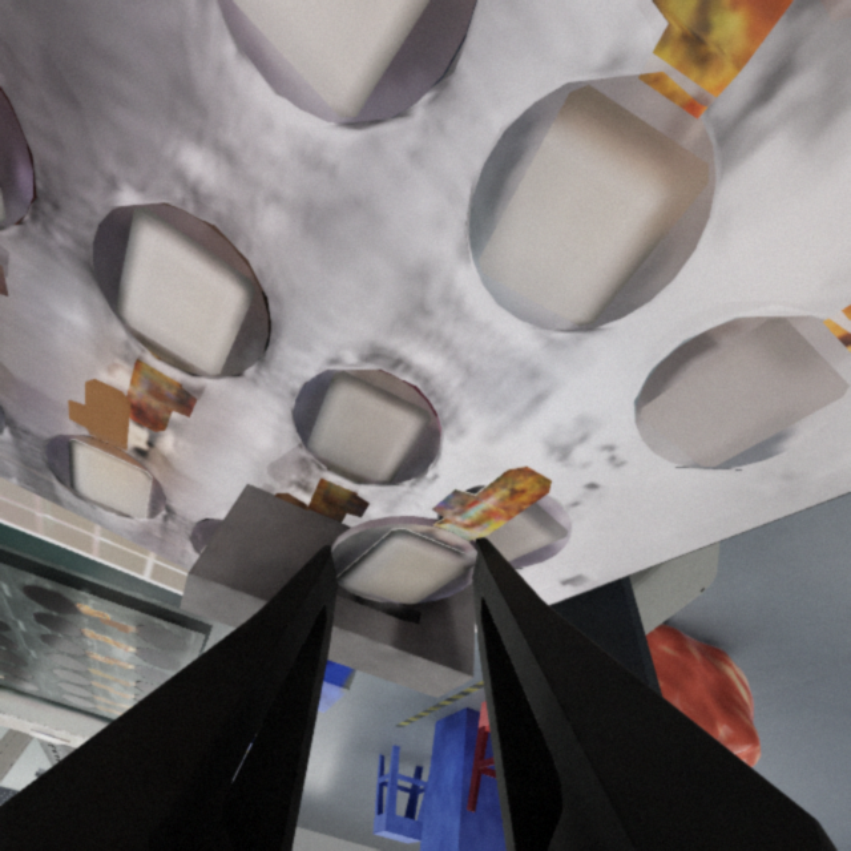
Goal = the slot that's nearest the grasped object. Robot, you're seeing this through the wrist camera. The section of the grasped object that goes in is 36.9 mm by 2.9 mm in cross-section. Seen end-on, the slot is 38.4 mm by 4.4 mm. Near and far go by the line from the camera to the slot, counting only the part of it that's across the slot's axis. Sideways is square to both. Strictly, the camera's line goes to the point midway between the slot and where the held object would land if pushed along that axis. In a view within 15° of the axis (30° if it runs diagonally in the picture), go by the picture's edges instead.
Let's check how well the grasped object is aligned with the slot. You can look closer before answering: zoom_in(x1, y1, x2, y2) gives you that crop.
zoom_in(230, 410, 560, 740)
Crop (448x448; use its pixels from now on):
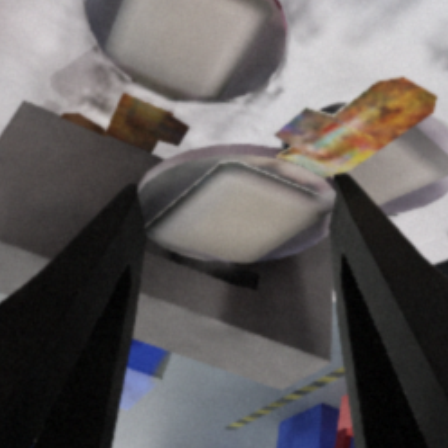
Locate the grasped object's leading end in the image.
(186, 250)
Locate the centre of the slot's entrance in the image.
(183, 255)
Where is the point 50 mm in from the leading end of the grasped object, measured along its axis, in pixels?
(329, 143)
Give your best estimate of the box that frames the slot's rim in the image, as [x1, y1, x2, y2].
[101, 216, 259, 289]
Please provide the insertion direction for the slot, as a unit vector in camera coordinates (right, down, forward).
[-0.46, 0.66, 0.60]
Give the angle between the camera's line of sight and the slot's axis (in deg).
30°
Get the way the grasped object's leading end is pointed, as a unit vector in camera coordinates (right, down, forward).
[-0.58, 0.60, 0.55]
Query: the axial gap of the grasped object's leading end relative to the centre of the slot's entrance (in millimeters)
2.2 mm
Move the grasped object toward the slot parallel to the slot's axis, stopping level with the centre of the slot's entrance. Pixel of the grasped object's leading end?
(182, 254)
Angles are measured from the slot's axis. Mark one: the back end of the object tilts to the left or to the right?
right
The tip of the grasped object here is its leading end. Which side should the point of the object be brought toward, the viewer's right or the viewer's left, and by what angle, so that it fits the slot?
The viewer's right, 7°
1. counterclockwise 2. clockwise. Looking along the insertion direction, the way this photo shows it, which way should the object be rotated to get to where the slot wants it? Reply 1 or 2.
2
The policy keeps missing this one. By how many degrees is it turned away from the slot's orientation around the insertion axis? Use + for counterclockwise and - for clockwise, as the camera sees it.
9°
